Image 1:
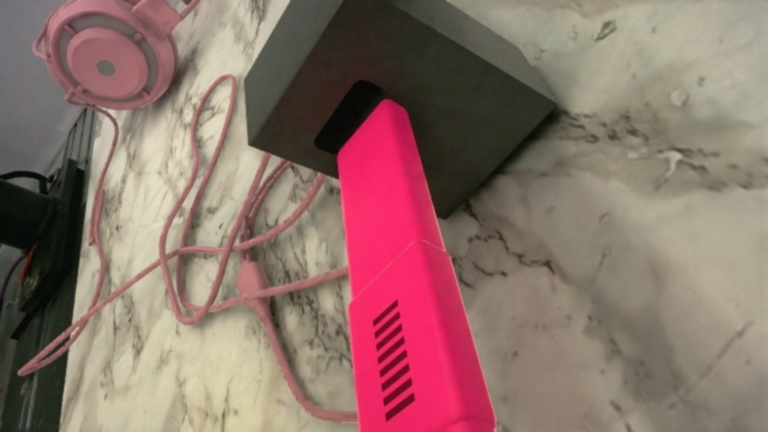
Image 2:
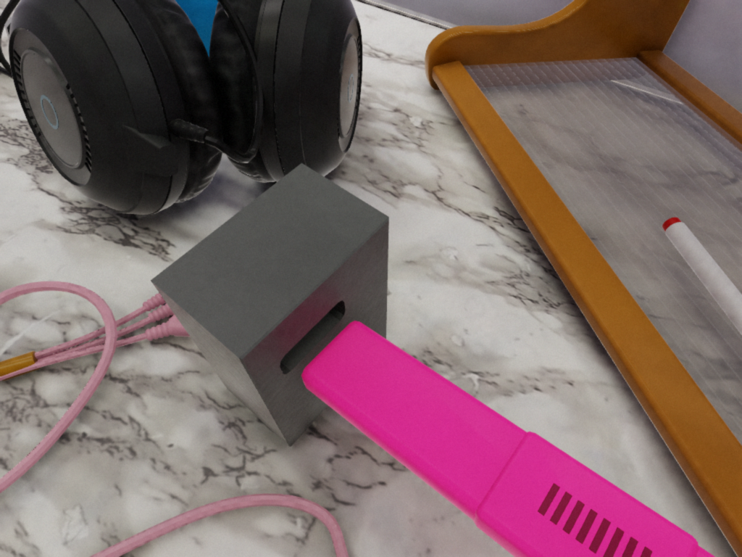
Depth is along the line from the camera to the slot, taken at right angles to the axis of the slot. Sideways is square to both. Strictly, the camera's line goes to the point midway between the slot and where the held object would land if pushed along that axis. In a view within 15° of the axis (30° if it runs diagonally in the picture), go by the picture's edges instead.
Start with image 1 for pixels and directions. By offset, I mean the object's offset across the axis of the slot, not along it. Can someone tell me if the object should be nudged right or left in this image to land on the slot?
It should be nudged left.
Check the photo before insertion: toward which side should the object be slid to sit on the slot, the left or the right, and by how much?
The left, 5.1 mm
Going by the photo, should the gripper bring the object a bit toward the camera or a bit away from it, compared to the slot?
A bit toward the camera, 3.5 mm.
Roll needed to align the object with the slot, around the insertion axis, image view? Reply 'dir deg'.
ccw 4
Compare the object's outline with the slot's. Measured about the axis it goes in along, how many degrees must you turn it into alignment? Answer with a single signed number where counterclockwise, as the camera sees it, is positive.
+4 degrees
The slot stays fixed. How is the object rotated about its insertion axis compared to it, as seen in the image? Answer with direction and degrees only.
clockwise 4 degrees
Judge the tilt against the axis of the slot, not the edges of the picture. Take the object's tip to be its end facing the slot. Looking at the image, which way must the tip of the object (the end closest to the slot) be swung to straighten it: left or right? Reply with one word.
left
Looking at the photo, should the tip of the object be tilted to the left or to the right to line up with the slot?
To the left.
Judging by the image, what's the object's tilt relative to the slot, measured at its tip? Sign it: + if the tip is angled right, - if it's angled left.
4°
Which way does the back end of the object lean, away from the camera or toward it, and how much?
Toward the camera, 5 degrees.
